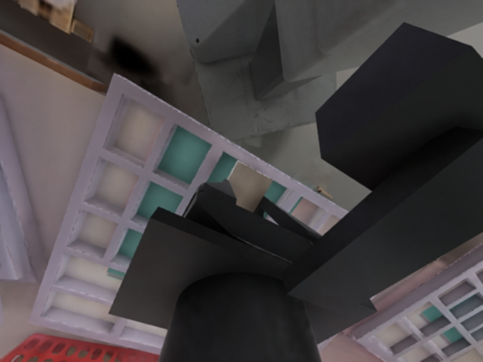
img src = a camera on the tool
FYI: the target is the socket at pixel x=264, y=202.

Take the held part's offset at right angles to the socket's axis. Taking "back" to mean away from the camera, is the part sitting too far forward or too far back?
too far forward
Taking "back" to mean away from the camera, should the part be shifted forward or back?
back
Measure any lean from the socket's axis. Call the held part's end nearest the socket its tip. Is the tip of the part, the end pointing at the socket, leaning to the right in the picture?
No
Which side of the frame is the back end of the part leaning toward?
Right
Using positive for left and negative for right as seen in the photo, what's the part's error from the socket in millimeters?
+20.1 mm
